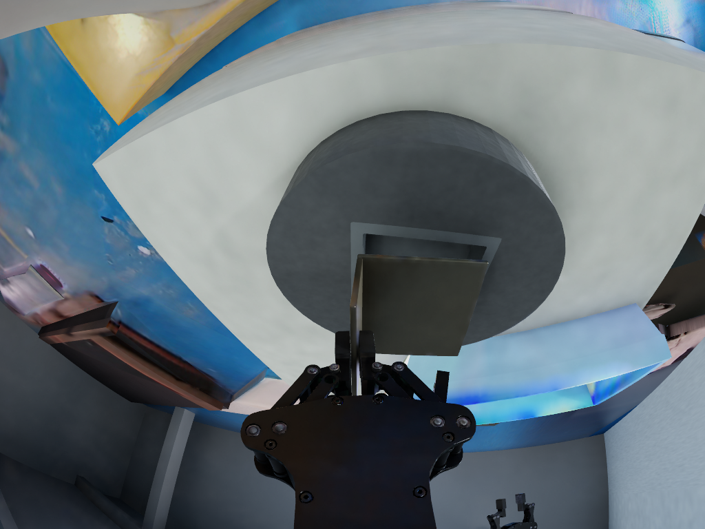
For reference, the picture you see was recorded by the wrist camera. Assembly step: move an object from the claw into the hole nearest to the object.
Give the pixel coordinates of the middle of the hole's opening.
(415, 284)
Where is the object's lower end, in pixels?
(415, 311)
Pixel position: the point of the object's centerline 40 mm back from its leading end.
(419, 366)
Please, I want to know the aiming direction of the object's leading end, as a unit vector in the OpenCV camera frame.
[0.10, -0.59, 0.80]
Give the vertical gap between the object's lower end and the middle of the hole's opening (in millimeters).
27.7 mm
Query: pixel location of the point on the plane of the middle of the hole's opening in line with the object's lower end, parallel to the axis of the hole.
(416, 275)
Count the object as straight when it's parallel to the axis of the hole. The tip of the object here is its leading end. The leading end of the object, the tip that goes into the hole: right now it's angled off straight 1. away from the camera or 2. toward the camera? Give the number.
1
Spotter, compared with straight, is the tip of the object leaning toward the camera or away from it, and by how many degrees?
Away from the camera, 12°
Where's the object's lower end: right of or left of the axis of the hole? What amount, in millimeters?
Right, 0.2 mm
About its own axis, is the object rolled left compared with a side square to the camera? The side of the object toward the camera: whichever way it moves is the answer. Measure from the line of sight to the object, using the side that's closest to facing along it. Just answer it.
No
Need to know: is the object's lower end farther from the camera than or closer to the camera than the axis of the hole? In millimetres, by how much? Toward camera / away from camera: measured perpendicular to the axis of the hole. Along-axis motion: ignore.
Closer, 9.2 mm
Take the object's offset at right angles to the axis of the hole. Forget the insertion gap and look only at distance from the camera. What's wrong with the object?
Too close to the camera.
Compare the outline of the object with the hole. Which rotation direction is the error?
Counterclockwise
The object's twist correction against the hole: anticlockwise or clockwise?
The twist correction is clockwise.
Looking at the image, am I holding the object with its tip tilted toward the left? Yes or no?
Yes
